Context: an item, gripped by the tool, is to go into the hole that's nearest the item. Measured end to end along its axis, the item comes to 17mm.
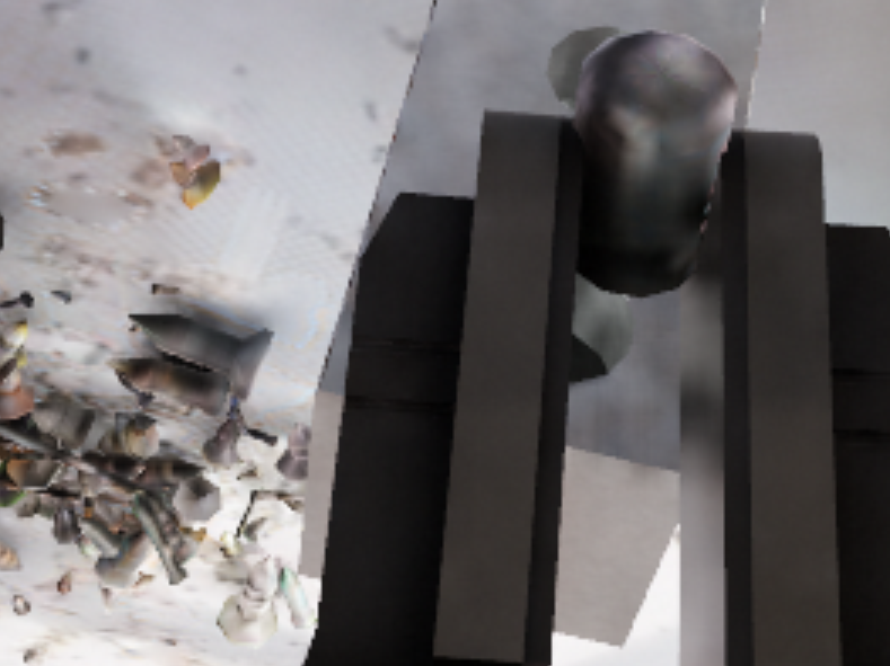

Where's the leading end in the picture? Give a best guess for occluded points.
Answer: [632, 238]

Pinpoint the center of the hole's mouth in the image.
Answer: [561, 320]

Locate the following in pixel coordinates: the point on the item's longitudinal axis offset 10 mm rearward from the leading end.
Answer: [648, 147]

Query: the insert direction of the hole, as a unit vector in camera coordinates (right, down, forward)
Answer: [-0.17, 0.58, 0.80]

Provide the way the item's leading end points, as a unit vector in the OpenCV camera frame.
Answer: [-0.08, 0.58, 0.81]

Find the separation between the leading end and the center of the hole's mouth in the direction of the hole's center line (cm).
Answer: 2.5

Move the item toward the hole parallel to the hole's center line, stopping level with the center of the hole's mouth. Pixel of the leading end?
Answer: [574, 421]

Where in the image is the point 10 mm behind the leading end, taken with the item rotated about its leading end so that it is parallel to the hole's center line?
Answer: [661, 147]

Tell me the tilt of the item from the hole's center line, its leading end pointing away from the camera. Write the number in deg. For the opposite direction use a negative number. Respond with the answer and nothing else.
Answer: 1

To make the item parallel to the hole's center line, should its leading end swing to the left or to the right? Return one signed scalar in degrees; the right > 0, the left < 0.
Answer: -5

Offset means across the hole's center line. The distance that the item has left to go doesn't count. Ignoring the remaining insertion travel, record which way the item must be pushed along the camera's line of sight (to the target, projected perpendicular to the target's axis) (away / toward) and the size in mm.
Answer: Away, 9 mm

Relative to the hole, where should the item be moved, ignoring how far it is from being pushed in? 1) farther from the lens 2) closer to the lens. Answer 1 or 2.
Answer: 1

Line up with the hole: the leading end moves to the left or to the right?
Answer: left

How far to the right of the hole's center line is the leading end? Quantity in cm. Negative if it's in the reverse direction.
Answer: 0.3
